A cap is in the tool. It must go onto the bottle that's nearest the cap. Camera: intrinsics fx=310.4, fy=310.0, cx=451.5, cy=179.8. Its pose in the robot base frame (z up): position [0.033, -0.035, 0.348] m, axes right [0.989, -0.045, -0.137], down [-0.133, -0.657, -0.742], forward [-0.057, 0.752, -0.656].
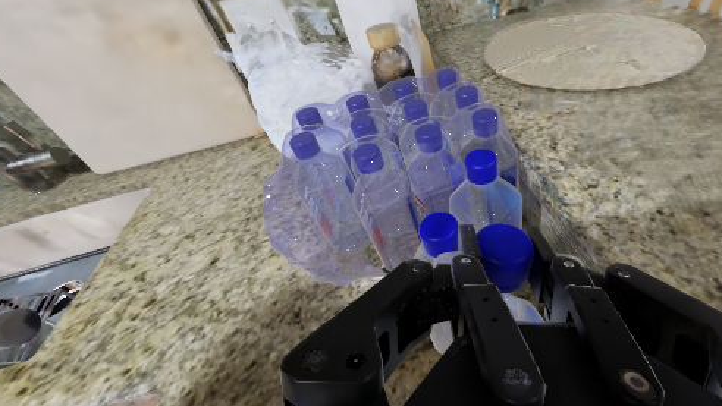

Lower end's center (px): (499, 268)
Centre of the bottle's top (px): (502, 310)
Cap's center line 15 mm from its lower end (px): (503, 248)
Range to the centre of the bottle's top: 18.8 cm
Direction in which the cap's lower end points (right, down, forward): [-0.04, 0.82, 0.57]
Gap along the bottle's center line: 27.9 mm
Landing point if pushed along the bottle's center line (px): (501, 295)
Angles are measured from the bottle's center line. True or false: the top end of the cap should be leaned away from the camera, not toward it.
False
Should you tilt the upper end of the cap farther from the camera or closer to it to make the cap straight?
closer
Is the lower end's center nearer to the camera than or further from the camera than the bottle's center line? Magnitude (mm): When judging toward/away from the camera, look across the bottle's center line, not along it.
8.7 mm further
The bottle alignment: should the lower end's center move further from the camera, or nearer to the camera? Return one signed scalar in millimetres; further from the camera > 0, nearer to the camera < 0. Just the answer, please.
-8.7
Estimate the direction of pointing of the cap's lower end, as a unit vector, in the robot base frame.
[-0.18, -0.11, -0.98]
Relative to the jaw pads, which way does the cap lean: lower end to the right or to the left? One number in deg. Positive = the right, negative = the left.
0.6
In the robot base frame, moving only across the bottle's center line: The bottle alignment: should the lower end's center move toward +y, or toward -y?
-y
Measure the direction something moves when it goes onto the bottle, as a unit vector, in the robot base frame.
[0.00, 0.00, -1.00]
